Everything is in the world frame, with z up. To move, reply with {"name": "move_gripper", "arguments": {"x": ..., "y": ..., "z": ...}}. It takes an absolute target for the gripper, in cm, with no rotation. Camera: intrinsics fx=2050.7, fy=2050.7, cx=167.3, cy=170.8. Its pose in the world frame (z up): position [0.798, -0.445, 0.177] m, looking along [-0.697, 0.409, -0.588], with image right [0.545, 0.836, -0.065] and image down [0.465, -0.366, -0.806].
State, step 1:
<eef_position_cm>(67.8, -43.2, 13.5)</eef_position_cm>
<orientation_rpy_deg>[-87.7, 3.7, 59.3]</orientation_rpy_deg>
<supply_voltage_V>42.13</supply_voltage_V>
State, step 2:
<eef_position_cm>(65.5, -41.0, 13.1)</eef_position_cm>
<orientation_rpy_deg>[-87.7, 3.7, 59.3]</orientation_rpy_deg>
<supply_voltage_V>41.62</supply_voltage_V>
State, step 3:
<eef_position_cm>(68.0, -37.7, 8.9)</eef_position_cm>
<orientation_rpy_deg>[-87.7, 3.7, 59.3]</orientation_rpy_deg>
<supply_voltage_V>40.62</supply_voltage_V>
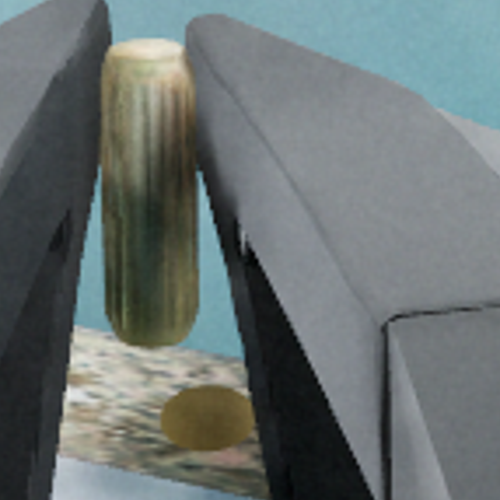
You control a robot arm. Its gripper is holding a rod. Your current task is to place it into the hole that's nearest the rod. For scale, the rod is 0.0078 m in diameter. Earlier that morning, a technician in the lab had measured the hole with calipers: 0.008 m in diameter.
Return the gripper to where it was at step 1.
{"name": "move_gripper", "arguments": {"x": 67.8, "y": -43.2, "z": 13.5}}
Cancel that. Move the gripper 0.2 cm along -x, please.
{"name": "move_gripper", "arguments": {"x": 67.8, "y": -37.7, "z": 8.9}}
